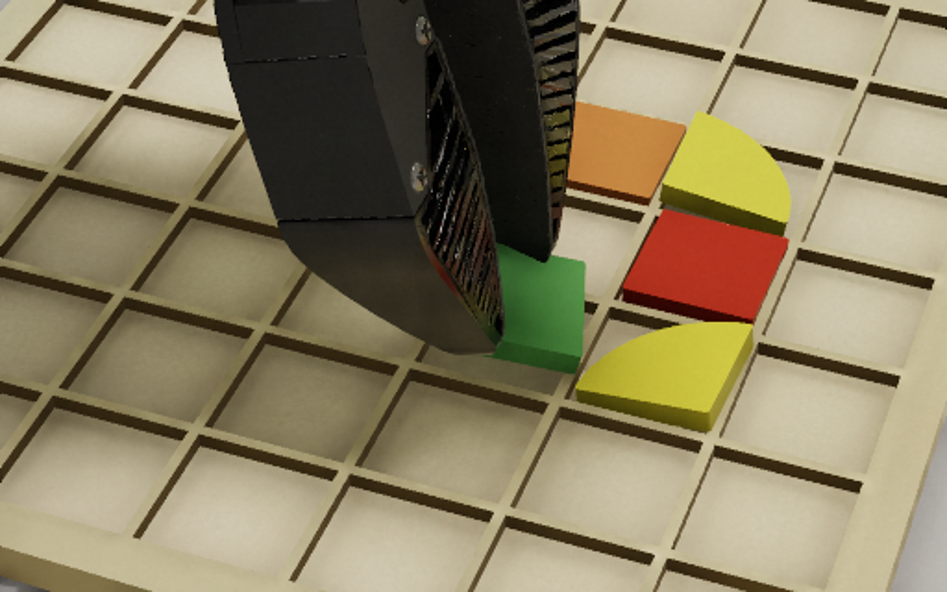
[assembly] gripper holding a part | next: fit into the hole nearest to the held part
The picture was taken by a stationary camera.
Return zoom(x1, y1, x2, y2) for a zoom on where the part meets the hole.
zoom(400, 210, 710, 520)
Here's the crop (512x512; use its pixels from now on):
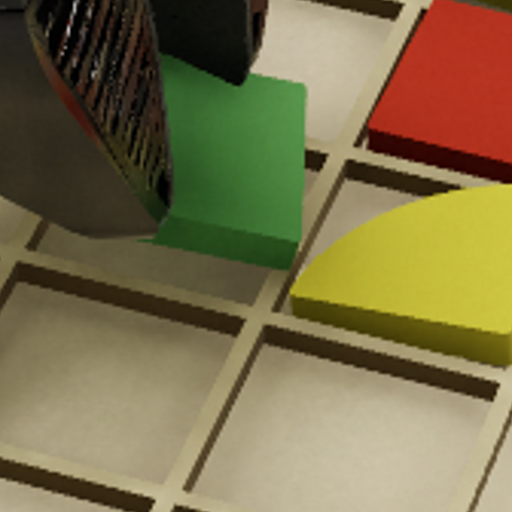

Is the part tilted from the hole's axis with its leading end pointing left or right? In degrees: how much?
left, 13°

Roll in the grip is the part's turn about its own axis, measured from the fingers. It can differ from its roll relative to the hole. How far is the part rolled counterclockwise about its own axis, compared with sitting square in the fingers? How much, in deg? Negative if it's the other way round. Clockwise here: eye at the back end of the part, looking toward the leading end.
18

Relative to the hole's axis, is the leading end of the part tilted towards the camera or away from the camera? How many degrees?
away, 3°

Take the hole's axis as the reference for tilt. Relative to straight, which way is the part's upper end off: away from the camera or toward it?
Its upper end is off toward the camera.

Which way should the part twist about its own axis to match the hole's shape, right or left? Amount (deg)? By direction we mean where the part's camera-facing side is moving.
left, 17°

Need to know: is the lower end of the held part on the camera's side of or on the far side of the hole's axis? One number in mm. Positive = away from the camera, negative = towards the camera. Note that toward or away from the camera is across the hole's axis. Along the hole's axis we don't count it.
0

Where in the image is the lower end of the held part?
[182, 168]

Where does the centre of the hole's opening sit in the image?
[178, 201]

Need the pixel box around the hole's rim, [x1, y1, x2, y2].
[21, 100, 331, 307]

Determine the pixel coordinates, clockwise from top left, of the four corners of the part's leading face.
[78, 67], [296, 113], [290, 272], [63, 225]

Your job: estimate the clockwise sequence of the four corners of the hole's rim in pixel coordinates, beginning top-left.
[108, 100], [331, 153], [253, 307], [21, 249]

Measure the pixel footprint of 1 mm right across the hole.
8.6

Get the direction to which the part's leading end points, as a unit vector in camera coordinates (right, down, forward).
[-0.23, 0.70, 0.67]

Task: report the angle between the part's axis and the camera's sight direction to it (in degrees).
48°

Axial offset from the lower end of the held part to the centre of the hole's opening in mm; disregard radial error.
5 mm

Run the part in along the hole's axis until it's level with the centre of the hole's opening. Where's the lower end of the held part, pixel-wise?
[182, 203]
